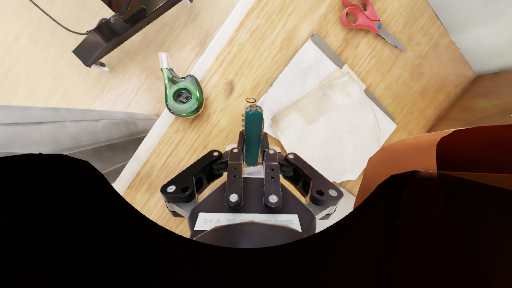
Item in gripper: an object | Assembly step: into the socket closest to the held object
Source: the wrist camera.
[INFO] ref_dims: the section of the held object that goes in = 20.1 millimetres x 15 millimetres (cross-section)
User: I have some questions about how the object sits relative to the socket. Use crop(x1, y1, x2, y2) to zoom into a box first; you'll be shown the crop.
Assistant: crop(200, 90, 300, 190)
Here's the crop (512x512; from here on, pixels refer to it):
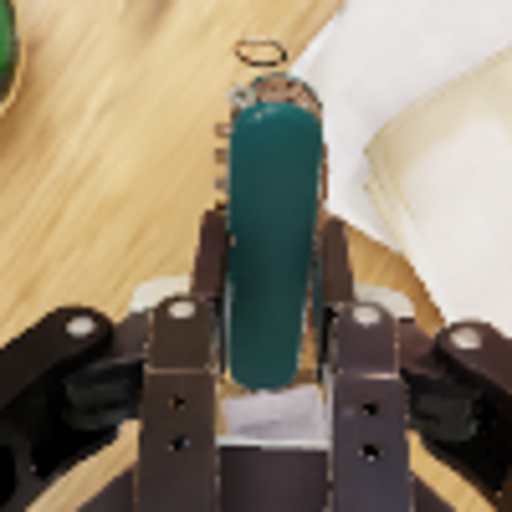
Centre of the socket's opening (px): (276, 424)
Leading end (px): (262, 374)
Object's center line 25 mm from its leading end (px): (264, 313)
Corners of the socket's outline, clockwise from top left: (224, 401), (314, 387), (331, 448), (235, 463)
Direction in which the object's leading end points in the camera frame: [-0.05, 0.72, 0.70]
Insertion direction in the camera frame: [-0.02, 0.72, 0.70]
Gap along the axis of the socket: 1.0 mm
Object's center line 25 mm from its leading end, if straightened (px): (262, 313)
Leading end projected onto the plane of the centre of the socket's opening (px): (262, 376)
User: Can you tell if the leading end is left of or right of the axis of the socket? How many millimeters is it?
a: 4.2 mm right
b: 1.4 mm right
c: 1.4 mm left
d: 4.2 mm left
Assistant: d
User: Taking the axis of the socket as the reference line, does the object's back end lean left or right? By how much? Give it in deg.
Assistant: 1° right
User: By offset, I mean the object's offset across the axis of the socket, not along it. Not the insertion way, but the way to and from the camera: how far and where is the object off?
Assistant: 16.2 mm too far from the camera
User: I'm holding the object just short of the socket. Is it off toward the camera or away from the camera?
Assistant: It's off away from the camera.
